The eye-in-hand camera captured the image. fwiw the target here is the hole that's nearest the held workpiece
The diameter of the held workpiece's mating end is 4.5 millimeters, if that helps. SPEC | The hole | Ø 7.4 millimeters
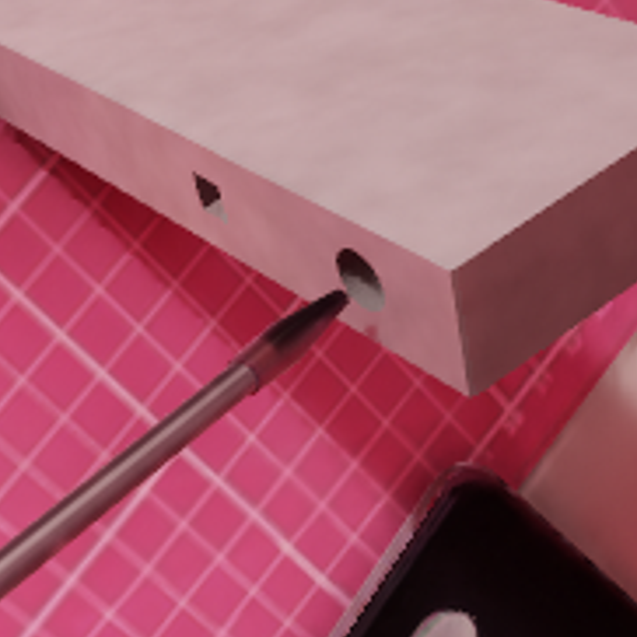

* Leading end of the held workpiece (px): (340, 297)
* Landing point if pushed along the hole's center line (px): (361, 283)
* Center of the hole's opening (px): (360, 280)
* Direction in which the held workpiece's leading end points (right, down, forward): [0.63, -0.51, 0.58]
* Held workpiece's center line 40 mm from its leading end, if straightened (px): (10, 514)
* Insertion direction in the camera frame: [0.80, -0.53, 0.27]

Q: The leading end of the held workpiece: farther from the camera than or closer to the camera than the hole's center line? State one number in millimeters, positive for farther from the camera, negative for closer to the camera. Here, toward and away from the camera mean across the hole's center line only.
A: 0.2
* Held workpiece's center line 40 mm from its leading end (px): (75, 515)
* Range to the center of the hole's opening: 13.5 cm

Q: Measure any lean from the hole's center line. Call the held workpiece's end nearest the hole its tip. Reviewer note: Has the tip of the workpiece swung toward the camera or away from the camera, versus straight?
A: The tip has swung 20° away from the camera.

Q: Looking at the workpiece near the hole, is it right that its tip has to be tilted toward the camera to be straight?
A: Yes
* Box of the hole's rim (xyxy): [336, 248, 385, 312]
